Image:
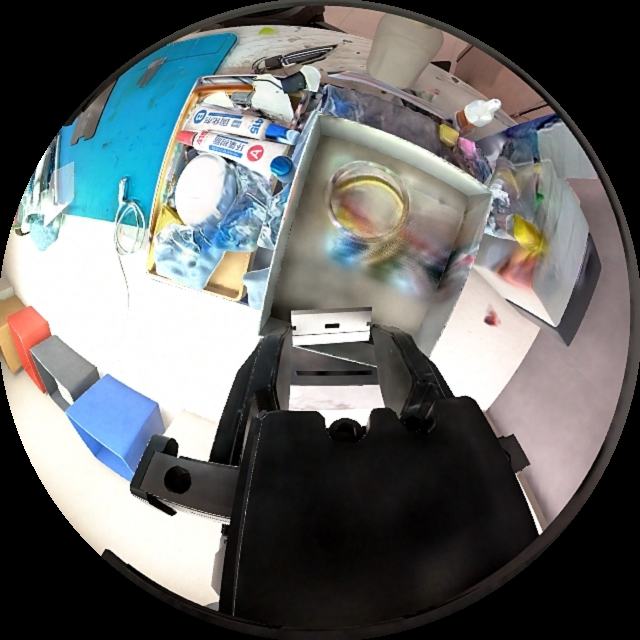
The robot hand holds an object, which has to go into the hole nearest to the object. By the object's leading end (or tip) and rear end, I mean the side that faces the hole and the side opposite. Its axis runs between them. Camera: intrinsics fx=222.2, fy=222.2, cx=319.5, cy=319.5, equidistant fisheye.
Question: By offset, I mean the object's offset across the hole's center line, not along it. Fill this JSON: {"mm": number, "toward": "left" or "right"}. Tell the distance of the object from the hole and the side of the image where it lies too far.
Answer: {"mm": 2.2, "toward": "left"}
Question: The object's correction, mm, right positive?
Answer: 2.2 mm
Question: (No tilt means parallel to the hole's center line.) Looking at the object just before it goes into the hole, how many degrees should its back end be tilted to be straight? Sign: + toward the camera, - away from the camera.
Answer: -5°
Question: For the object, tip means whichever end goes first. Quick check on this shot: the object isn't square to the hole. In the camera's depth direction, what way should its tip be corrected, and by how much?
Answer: Toward the camera, 5°
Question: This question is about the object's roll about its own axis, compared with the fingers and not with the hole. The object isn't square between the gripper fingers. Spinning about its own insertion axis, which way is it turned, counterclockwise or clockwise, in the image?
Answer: counterclockwise
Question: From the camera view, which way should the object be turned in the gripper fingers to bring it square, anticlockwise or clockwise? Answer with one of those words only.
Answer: clockwise
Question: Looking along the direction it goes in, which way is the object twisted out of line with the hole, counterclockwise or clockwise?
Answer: It's twisted 7° counterclockwise out of line.
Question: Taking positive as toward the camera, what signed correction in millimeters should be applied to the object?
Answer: +1.8 mm
